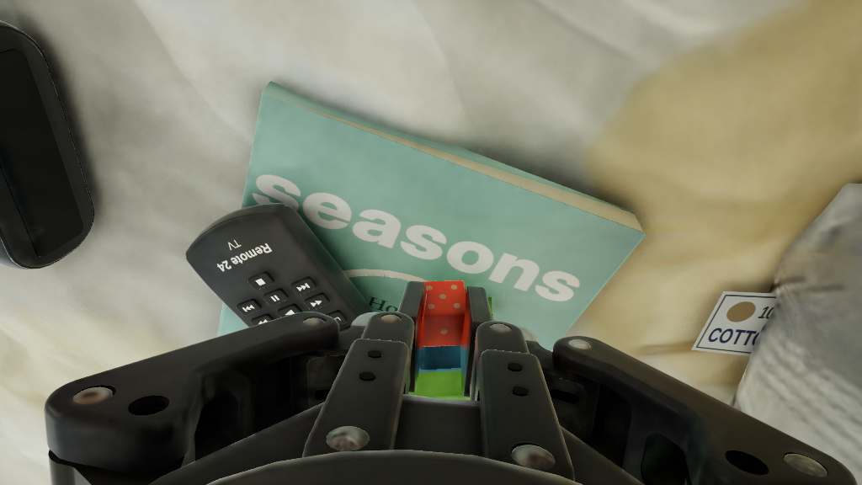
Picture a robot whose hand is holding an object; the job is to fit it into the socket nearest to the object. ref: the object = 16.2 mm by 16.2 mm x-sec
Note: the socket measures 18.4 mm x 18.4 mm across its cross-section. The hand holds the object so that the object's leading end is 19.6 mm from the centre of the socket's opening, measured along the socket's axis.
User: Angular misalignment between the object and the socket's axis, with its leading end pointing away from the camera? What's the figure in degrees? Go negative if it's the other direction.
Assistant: -9
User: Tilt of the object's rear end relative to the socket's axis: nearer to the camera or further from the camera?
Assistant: Further
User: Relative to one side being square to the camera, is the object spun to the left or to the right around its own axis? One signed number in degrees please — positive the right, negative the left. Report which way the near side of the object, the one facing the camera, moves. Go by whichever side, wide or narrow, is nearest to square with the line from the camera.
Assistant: 9
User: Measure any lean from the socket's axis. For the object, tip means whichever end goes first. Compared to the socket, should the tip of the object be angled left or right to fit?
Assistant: Right.
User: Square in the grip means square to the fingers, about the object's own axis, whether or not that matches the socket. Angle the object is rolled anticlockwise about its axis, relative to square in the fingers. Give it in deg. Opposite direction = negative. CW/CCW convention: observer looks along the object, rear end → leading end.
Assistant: 9
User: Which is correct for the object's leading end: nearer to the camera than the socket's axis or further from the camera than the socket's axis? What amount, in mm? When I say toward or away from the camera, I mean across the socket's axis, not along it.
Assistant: 3.4 mm nearer
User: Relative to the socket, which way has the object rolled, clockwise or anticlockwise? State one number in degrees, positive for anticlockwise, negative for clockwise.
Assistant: 7
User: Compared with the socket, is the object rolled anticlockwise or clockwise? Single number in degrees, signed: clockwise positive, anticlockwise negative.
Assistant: -7
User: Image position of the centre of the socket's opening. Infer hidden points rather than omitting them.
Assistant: (443, 346)
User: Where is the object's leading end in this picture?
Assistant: (440, 329)
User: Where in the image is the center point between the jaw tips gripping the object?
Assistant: (444, 312)
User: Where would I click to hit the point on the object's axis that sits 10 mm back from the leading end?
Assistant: (441, 309)
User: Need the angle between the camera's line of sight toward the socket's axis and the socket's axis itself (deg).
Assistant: 27
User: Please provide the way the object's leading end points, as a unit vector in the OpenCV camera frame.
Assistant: [-0.04, 0.77, 0.63]
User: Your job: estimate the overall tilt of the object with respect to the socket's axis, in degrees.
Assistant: 18
